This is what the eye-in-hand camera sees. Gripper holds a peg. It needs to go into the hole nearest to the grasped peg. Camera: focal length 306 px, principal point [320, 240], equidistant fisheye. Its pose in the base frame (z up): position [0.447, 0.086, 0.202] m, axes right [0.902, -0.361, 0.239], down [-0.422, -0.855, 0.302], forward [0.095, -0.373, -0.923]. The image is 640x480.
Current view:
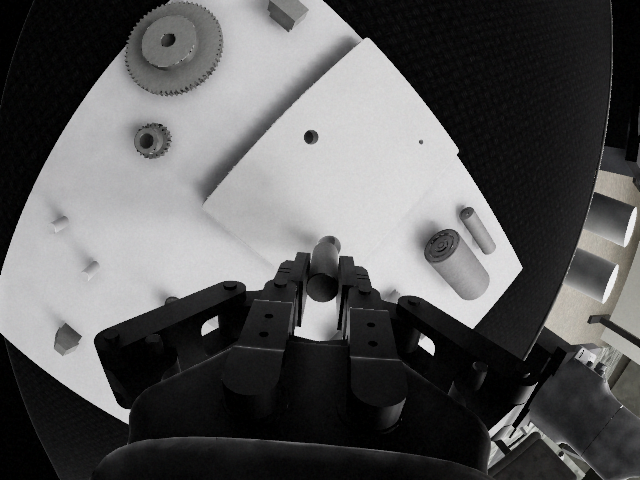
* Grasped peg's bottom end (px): [325, 253]
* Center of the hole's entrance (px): [328, 247]
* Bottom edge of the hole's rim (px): [328, 259]
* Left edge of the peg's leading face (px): [312, 253]
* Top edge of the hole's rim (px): [328, 235]
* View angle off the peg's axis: 20°
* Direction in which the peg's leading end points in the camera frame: [0.05, -0.29, 0.96]
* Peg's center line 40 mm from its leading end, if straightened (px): [345, 280]
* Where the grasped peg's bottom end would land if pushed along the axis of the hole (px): [321, 247]
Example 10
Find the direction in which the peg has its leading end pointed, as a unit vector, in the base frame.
[0.26, -0.12, -0.96]
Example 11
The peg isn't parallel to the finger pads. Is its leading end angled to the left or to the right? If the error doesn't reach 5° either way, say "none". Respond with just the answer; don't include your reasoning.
none
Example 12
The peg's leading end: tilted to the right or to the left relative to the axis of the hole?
Right
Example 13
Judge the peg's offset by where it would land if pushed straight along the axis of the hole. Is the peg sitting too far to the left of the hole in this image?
Yes
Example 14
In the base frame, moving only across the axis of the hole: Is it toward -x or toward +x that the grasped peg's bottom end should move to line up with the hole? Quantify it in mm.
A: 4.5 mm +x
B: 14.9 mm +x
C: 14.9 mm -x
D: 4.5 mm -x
A
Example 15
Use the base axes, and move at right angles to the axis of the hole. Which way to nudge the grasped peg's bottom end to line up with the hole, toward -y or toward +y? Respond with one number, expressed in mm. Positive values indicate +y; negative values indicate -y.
-2.3
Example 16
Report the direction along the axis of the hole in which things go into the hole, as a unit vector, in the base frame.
[0.00, 0.00, -1.00]
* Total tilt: 17°
